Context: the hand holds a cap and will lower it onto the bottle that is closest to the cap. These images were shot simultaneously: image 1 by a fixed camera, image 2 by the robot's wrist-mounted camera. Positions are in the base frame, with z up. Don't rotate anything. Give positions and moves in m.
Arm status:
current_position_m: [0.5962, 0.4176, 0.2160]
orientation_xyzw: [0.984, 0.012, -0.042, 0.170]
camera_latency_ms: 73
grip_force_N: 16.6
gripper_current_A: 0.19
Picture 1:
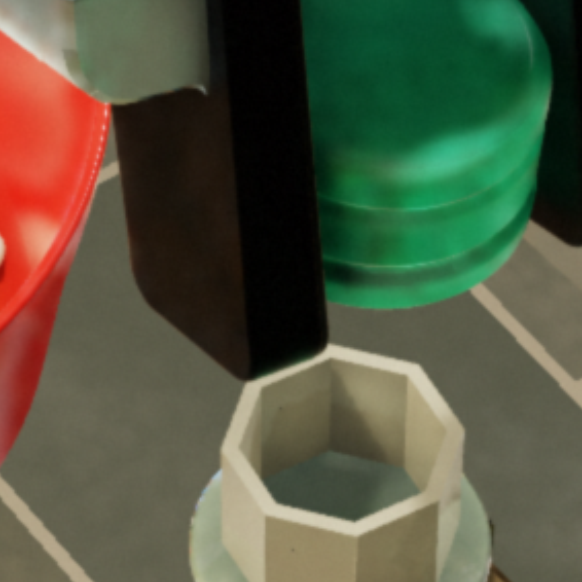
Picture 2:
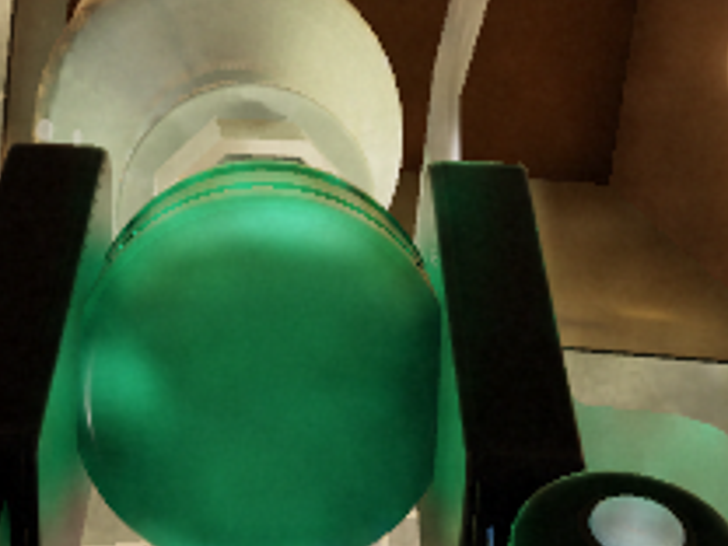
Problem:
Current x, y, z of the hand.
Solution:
[0.5962, 0.4176, 0.2160]

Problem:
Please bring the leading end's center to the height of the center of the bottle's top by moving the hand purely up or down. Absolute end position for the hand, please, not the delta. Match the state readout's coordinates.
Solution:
[0.5962, 0.4176, 0.1845]
